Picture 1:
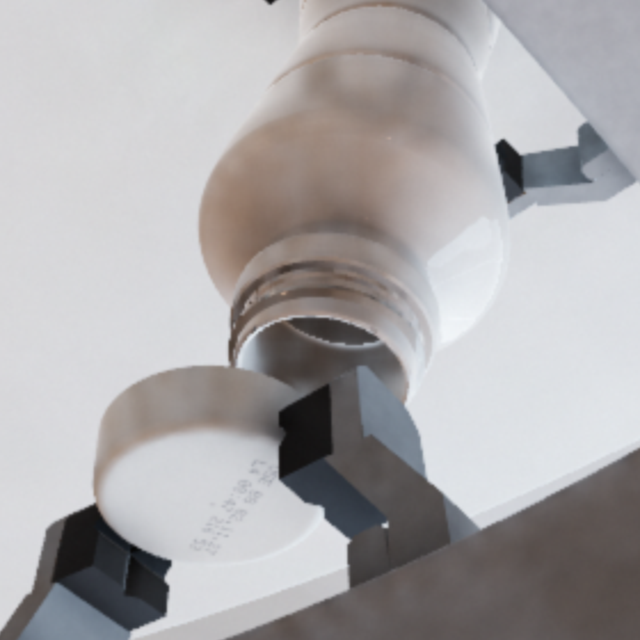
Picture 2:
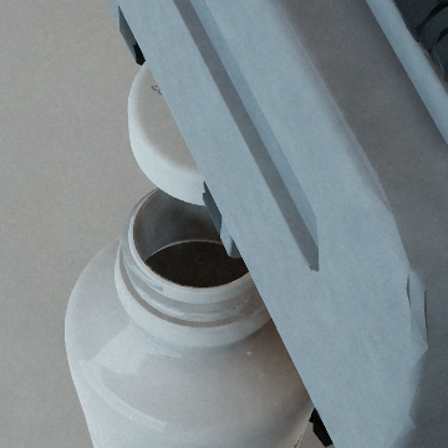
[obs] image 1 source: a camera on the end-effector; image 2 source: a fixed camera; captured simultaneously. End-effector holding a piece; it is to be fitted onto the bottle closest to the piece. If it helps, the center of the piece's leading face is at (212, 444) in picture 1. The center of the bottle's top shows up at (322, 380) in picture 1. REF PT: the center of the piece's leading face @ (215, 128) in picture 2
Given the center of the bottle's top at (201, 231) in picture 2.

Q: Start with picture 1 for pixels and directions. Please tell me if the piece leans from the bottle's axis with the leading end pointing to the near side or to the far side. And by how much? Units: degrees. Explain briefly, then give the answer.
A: Leading end at (212, 444)
10 mm back along its center line: (211, 490)
If it were straight, that would be at (197, 490)
The difference has a component of 2.3 px to the near side
At about 3.53 px/mm, that's 2.3 / 3.53 = 0.7 mm
Its rear end leans asin(0.7 / 10) = 4° that way, so its leading end points to the far side
Final answer: 4 degrees to the far side
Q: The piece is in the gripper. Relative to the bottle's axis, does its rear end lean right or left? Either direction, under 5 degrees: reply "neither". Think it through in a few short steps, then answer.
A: Leading end at (212, 444)
10 mm back along its center line: (211, 490)
If it were straight, that would be at (197, 490)
The difference has a component of 13.0 px right
At about 6.21 px/mm, that's 13.0 / 6.21 = 2.1 mm
Its rear end leans asin(2.1 / 10) = 12° that way, so its leading end points left
Final answer: right
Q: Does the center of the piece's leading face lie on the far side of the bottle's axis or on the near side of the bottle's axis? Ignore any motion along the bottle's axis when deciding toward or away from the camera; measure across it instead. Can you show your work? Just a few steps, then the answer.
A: Picture 1: leading end at (212, 444), bottle at (322, 380)
Picture 2: leading end at (215, 128), bottle at (201, 231)
Let g be the gap along the axis, d the offset away from picture 1's camera, and s the offset to the right in picture 1
s ≈ -15.3 mm
In picture 1 it looks 14.9 mm out along the axis: 0.72 g + 0.69 d + 0.04 s = 14.9
In picture 2 it looks 2.4 mm across the axis (right is positive): -0.93 d - 0.38 s = 2.4
Solving: g = 18.0 mm, d = 3.7 mm
Final answer: far side
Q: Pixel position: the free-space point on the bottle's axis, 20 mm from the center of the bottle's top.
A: (302, 464)
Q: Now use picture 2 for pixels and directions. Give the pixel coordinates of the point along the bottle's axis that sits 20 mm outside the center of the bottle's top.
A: (203, 177)
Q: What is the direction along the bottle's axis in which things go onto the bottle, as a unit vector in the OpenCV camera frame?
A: [0.06, 0.58, 0.81]
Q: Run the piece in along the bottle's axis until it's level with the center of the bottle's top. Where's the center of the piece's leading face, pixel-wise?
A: (213, 178)
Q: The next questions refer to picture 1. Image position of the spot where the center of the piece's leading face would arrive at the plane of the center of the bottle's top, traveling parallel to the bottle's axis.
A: (236, 371)
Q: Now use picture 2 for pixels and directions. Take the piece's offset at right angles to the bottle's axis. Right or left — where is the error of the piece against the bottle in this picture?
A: Right
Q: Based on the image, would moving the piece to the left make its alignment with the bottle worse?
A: No
